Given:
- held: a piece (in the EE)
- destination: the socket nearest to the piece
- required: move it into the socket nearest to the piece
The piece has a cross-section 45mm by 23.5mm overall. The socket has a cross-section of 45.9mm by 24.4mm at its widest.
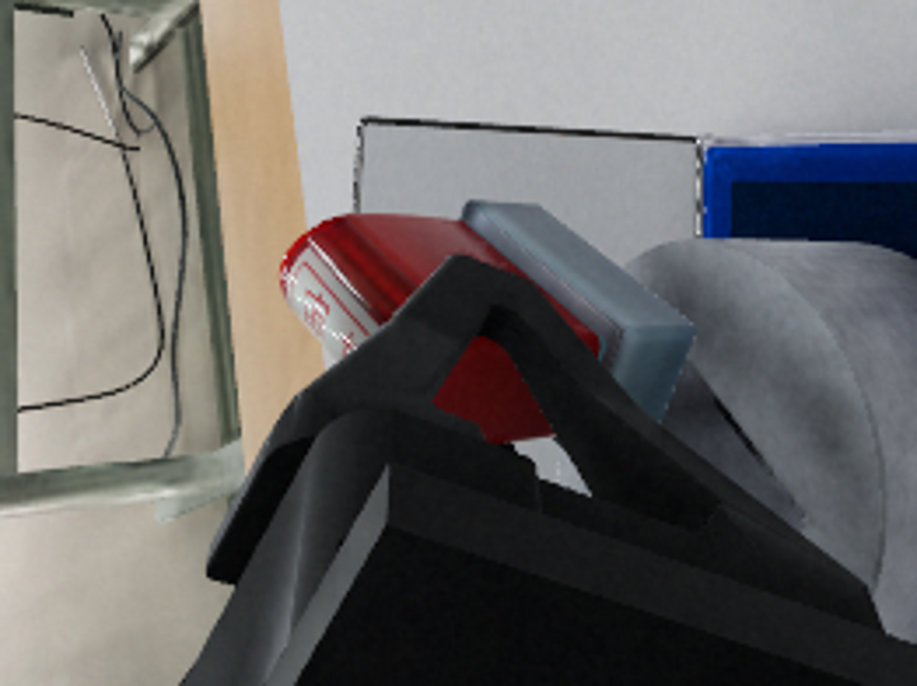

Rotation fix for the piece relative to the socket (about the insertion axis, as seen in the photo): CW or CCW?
CW

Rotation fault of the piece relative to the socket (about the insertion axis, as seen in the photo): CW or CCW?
CCW

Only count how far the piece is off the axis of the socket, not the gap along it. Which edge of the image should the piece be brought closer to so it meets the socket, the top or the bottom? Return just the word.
bottom

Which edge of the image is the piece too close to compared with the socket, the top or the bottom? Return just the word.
top

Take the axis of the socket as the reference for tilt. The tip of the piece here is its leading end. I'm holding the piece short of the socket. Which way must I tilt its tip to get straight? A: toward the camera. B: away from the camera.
A
